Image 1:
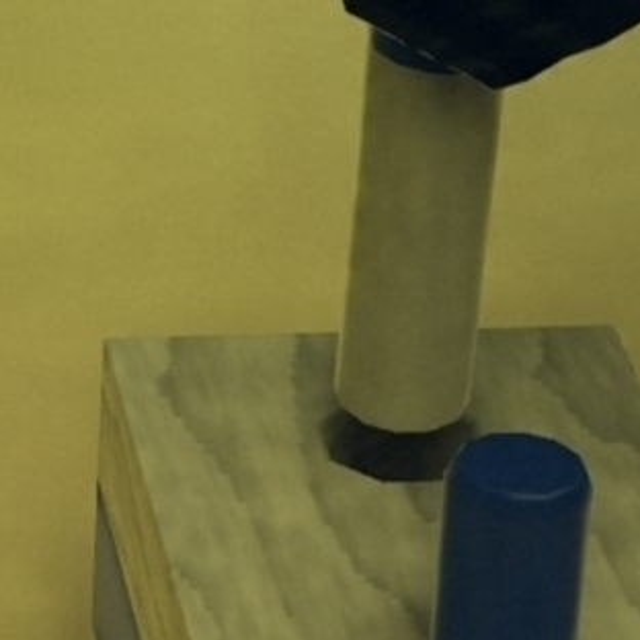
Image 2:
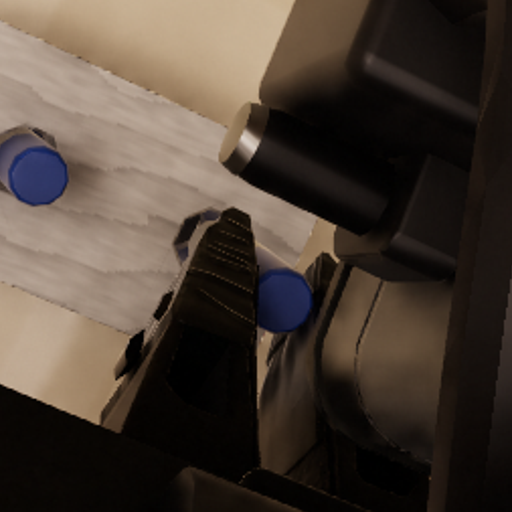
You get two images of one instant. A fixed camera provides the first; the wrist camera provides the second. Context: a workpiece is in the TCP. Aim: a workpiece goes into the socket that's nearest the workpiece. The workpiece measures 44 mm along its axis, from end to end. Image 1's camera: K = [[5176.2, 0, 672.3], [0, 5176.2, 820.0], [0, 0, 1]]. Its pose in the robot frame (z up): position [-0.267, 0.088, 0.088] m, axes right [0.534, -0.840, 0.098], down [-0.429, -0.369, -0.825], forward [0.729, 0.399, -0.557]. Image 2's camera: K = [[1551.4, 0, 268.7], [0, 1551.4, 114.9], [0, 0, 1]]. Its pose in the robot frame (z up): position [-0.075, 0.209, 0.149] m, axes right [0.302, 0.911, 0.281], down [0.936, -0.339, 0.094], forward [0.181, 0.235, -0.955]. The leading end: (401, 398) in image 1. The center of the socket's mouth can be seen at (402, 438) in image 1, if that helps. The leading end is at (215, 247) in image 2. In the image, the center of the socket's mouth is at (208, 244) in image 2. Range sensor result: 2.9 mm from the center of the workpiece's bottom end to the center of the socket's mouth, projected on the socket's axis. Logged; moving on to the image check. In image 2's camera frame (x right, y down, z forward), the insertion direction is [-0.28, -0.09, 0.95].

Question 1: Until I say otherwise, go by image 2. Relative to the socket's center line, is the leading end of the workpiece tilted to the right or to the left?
right

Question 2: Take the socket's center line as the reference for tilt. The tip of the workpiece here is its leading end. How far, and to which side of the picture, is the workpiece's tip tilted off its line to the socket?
3.1° to the right

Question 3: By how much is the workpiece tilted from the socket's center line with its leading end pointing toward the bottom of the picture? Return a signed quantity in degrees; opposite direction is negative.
1.0

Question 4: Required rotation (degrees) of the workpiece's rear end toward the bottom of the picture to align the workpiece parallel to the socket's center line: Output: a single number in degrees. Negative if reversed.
1.0
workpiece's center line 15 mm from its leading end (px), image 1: (421, 203)
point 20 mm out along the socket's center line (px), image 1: (423, 170)
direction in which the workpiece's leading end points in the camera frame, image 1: [-0.12, 0.79, 0.60]
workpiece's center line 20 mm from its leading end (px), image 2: (242, 269)
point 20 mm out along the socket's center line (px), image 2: (242, 268)
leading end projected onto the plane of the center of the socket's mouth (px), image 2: (211, 244)
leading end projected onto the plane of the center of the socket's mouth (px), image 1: (398, 436)

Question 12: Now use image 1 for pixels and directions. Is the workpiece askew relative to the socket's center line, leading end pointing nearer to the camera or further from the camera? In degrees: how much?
further, 3.1°

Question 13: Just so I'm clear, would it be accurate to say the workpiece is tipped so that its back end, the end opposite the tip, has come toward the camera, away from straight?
Yes
